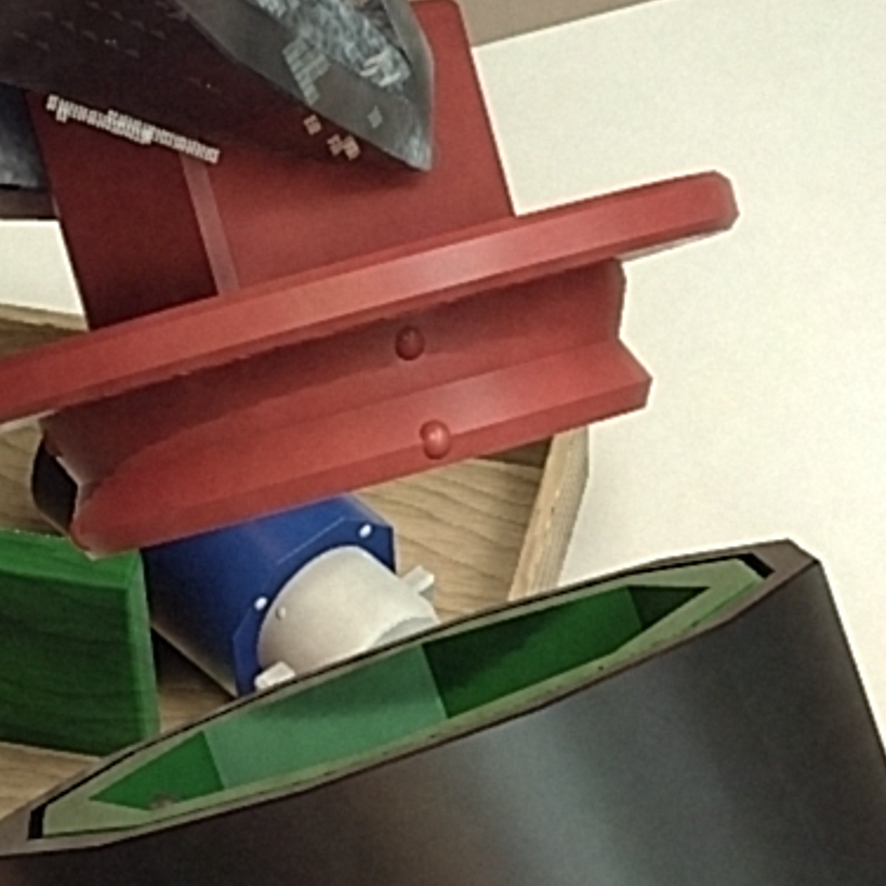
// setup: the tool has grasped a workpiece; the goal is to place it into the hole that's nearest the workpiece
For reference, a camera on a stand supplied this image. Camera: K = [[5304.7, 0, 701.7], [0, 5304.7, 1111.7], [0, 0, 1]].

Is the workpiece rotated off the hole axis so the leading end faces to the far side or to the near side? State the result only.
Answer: Near side

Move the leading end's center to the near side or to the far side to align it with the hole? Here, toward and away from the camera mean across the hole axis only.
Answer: Far side

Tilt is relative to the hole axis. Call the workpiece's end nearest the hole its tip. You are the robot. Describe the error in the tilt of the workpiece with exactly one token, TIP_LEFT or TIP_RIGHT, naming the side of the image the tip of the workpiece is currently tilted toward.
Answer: TIP_LEFT

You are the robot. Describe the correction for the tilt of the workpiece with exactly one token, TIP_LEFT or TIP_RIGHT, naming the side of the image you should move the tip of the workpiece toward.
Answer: TIP_RIGHT

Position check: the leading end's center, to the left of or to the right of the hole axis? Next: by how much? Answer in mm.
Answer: 3 mm right

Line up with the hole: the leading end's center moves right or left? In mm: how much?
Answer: 3 mm left

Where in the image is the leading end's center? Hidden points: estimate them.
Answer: (369, 483)

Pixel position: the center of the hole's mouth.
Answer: (398, 692)

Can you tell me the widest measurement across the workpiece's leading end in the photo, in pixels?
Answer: 599

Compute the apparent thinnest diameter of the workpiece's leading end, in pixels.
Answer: 8

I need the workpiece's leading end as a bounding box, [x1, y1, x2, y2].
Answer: [79, 403, 657, 563]

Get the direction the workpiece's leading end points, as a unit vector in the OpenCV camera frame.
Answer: [0.26, 0.95, 0.14]

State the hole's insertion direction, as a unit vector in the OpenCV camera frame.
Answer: [0.33, 0.92, 0.22]

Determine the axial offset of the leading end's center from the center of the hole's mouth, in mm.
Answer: 14

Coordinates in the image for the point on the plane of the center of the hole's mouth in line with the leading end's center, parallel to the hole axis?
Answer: (440, 681)
